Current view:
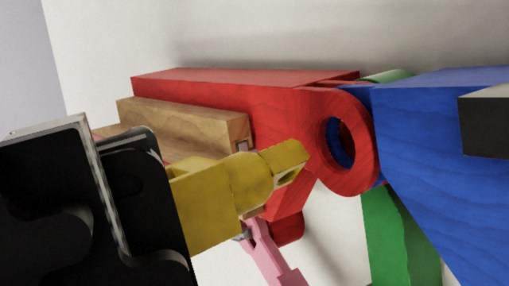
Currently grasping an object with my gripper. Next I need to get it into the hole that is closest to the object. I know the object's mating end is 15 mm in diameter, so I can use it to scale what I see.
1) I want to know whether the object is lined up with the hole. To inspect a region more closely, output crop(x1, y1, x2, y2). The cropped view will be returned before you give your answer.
crop(160, 10, 420, 270)
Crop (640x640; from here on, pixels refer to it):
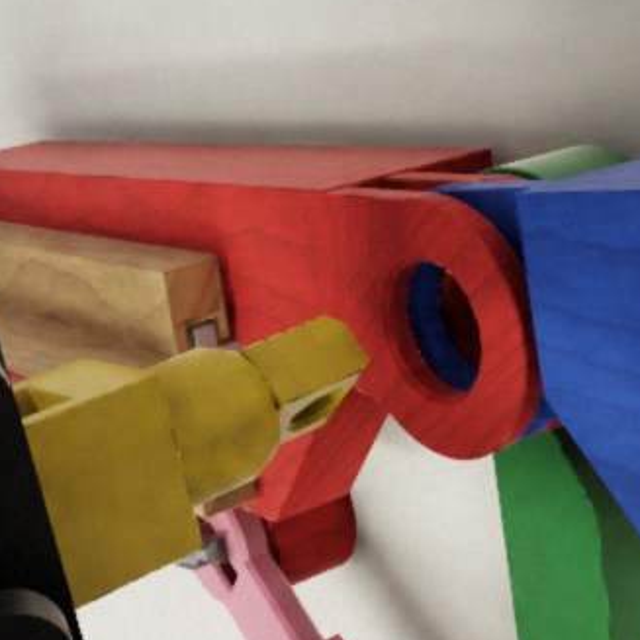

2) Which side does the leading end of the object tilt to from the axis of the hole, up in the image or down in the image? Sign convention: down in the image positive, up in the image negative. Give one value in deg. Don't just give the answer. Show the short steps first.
Leading end at [341, 363]
30 mm back along its center line: [152, 445]
If it were straight, that would be at [144, 428]
The difference has a component of 18.2 px down in the image
At about 8.22 px/mm, that's 18.2 / 8.22 = 2.2 mm
Its tail end leans asin(2.2 / 30) = 4° that way, so its leading end points up in the image
Answer: -4

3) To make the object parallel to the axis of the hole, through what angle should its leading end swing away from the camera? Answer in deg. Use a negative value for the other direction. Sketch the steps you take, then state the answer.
If it were straight, the object would be seen about 57° from end-on
It's seen about 57° from end-on
Its tail end leans 57 - 57 = 0°
Answer: 0

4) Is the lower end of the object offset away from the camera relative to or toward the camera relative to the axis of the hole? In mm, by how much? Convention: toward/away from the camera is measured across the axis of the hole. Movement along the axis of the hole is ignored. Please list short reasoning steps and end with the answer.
Leading end at [341, 363], hole at [428, 331]
Gap along the axis ≈ 9.8 mm
Pushed straight in, it lands at [399, 344]
Its miss has a component of 31.7 px away from the camera
Scale that way ≈ 4.41 px/mm
Offset = 31.7 / 4.41 = 7.2 mm
Answer: 7.2 mm away
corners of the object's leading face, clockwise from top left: [344, 314], [376, 360], [339, 410], [310, 366]
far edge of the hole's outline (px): [388, 344]
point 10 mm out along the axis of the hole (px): [368, 350]
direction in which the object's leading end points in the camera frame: [0.81, -0.32, 0.49]
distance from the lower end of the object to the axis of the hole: 7.2 mm
